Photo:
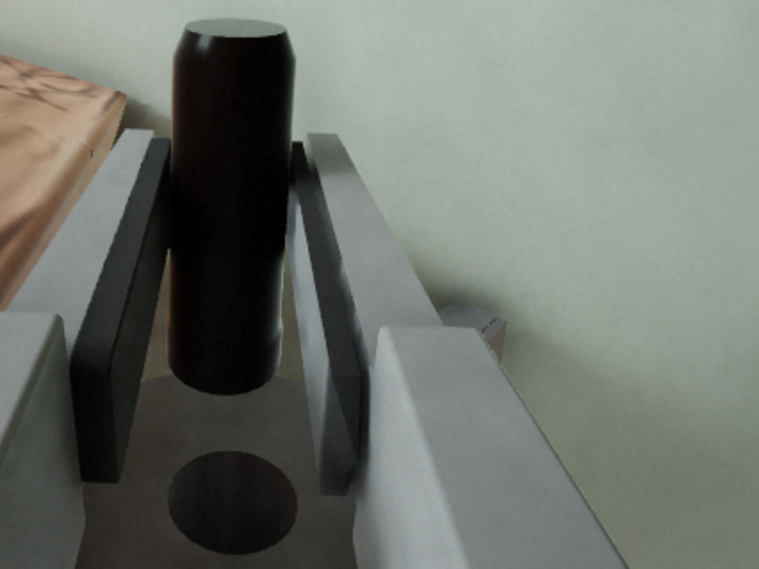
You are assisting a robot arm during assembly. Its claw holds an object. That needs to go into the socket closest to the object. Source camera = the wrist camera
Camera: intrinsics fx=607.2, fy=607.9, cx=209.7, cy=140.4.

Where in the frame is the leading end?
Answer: (223, 353)
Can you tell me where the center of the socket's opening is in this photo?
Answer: (232, 497)
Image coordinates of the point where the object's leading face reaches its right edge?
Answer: (280, 356)
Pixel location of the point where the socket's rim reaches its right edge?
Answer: (298, 501)
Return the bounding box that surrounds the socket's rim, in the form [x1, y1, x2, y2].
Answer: [167, 450, 298, 555]
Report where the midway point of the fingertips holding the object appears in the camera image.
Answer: (229, 177)
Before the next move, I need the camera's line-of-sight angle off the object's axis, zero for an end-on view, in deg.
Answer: 50
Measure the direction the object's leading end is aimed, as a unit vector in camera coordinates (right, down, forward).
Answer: [-0.02, 0.93, 0.36]
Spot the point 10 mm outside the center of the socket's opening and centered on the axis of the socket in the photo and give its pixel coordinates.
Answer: (234, 440)
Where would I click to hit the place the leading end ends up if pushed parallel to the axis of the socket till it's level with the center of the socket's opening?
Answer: (218, 496)
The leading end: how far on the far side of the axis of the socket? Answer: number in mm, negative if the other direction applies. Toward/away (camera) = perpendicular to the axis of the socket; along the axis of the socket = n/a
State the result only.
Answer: 0.1
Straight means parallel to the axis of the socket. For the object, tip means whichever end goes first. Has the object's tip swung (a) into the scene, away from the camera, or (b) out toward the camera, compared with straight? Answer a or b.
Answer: a
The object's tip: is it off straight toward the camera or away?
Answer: Away, by 8°.
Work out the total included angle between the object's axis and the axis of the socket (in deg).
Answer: 8
